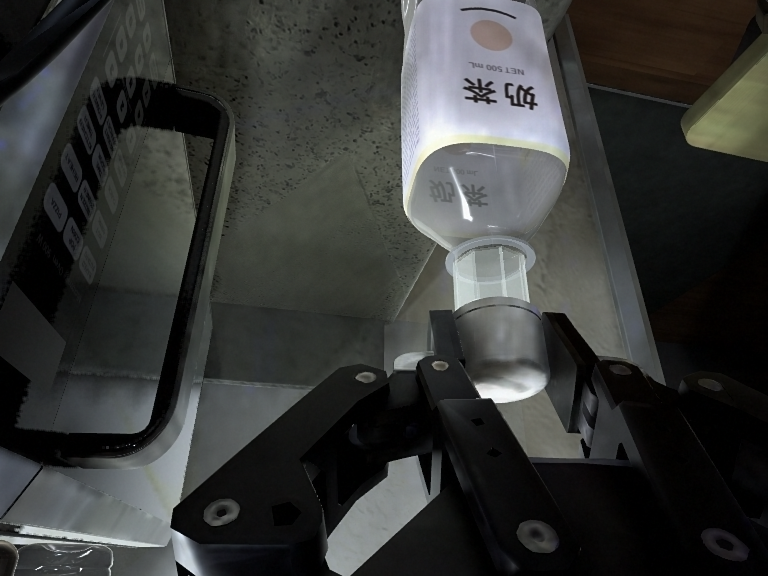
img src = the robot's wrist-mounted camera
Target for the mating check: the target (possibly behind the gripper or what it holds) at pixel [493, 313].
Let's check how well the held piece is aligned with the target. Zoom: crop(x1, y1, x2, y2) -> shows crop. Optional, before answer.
crop(380, 230, 570, 420)
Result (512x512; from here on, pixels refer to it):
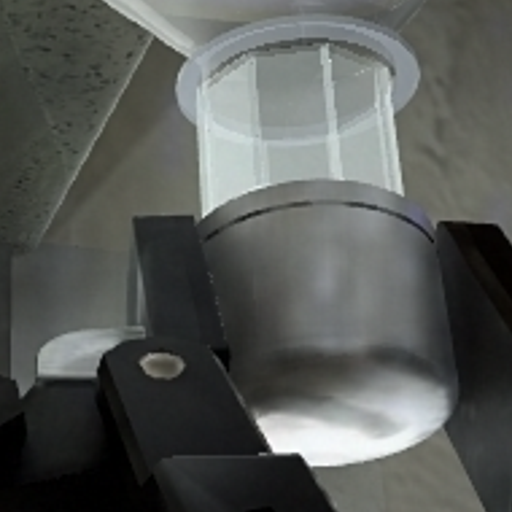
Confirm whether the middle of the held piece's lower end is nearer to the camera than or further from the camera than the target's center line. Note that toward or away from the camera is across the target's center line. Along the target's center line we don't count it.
nearer
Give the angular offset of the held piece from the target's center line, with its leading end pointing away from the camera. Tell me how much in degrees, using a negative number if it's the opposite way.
7
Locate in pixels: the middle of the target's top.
(304, 225)
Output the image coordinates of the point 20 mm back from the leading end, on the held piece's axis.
(321, 397)
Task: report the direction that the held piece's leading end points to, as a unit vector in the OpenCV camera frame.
[0.04, -0.82, 0.58]
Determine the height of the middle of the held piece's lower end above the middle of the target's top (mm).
4.4 mm
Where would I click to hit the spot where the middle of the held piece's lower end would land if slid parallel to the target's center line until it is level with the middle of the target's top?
(303, 217)
